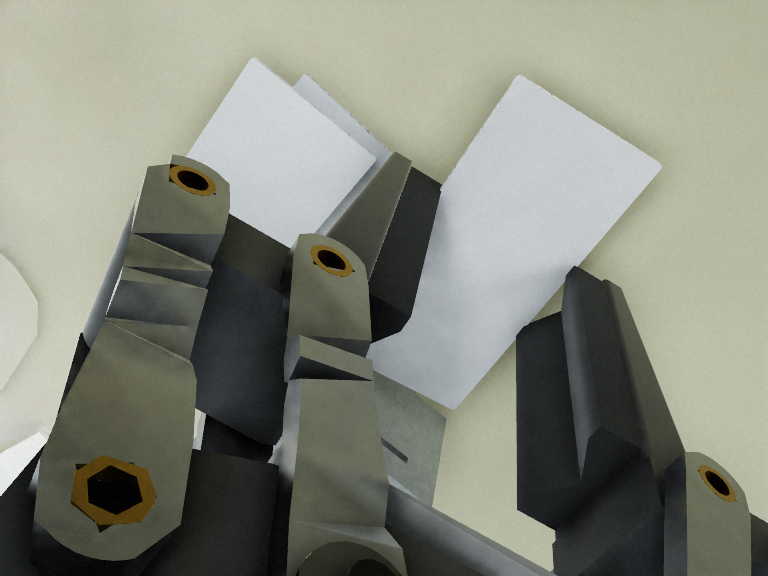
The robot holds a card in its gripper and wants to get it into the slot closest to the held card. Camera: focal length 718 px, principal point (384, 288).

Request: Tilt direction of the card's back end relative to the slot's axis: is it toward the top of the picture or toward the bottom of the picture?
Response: Up
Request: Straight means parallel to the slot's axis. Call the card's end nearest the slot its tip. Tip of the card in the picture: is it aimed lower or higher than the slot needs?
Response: lower
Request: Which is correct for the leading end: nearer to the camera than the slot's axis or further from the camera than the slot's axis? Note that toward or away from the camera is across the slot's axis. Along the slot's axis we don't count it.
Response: Further
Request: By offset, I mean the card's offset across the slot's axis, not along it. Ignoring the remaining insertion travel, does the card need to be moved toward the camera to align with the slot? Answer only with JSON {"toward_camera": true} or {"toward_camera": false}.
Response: {"toward_camera": true}
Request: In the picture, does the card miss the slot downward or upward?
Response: It misses upward in the picture.
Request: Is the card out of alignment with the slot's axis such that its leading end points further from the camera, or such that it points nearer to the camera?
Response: Further
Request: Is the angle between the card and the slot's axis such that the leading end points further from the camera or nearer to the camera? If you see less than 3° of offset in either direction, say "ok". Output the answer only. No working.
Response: ok
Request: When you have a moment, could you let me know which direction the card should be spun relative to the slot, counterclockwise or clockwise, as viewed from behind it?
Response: Clockwise
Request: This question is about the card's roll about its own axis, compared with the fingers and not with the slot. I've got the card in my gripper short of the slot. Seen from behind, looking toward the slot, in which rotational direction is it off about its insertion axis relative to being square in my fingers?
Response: Counter-clockwise
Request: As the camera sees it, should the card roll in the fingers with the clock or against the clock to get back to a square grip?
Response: with the clock
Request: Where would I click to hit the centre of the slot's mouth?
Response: (353, 418)
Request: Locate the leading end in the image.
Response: (394, 379)
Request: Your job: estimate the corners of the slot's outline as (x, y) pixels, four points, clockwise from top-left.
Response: (297, 370), (408, 457), (406, 463), (295, 376)
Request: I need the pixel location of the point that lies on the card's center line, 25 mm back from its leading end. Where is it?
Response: (451, 305)
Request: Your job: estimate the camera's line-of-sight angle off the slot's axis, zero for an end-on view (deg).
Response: 52
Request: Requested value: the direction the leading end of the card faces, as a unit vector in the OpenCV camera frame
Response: [-0.50, 0.72, 0.48]
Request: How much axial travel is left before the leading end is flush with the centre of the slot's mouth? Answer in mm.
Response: 11.2 mm
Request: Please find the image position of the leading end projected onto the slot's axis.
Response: (383, 393)
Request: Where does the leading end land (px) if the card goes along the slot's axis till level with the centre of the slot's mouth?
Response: (365, 403)
